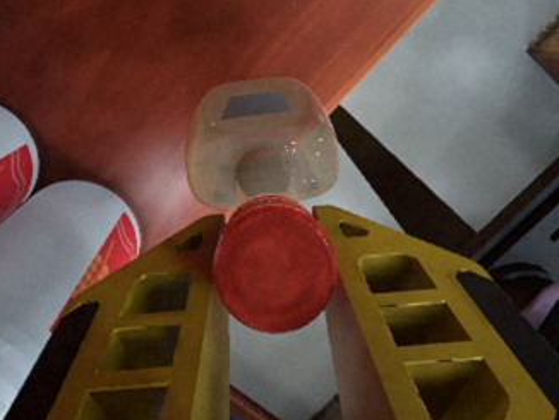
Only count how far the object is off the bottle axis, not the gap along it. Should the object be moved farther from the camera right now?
No
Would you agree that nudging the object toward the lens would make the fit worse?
No
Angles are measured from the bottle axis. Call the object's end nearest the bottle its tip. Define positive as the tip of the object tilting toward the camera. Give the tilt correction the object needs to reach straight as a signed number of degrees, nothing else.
18
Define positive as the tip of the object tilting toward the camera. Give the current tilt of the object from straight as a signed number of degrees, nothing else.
-18
